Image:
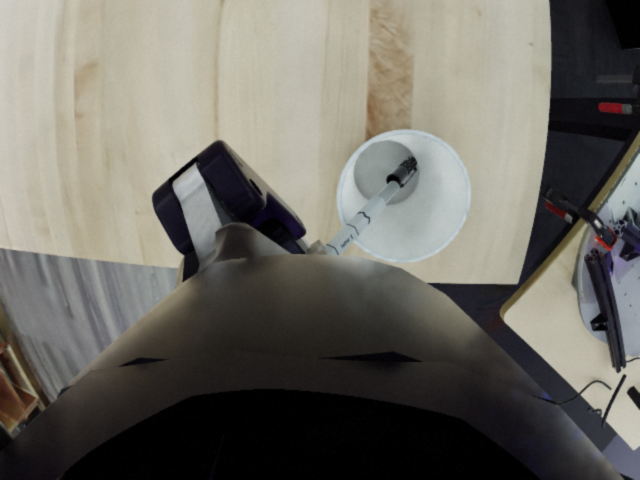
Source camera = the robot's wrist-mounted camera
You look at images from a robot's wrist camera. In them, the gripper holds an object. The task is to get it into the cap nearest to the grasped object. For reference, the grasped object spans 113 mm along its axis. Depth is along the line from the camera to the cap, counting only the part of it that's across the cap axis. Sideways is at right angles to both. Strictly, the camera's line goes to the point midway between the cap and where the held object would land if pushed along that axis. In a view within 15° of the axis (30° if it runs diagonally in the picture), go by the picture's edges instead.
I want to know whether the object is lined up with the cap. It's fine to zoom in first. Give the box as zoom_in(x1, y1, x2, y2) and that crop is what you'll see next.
zoom_in(340, 150, 440, 250)
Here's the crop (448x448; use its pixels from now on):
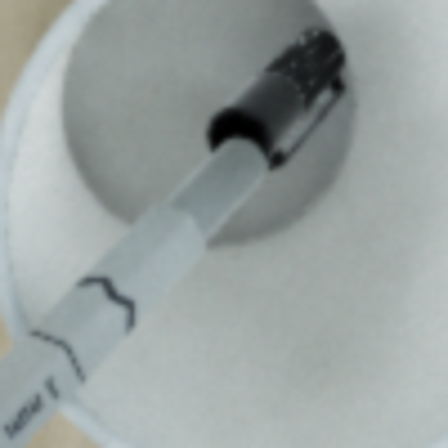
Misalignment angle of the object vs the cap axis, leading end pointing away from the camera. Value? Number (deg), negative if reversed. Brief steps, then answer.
If it were straight, the object would be seen about 32° from end-on
It's seen about 37° from end-on
Its rear end leans 37 - 32 = 5° further from the camera, so its leading end points nearer to the camera
So: -5
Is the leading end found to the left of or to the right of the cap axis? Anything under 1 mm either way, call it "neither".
Right
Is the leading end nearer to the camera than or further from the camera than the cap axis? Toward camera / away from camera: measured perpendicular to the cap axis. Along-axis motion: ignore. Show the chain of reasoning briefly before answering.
Leading end at (242, 161), cap at (238, 140)
Gap along the axis ≈ 9.6 mm
Pushed straight in, it lands at (262, 140)
Its miss has a component of 16.3 px nearer to the camera
Scale that way ≈ 4.85 px/mm
Offset = 16.3 / 4.85 = 3.4 mm
So: Nearer
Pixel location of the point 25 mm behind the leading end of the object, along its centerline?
(177, 230)
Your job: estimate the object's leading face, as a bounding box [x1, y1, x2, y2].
[218, 137, 266, 185]
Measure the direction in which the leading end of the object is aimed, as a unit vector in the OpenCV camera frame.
[0.57, -0.55, 0.61]
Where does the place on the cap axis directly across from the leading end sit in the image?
(218, 162)
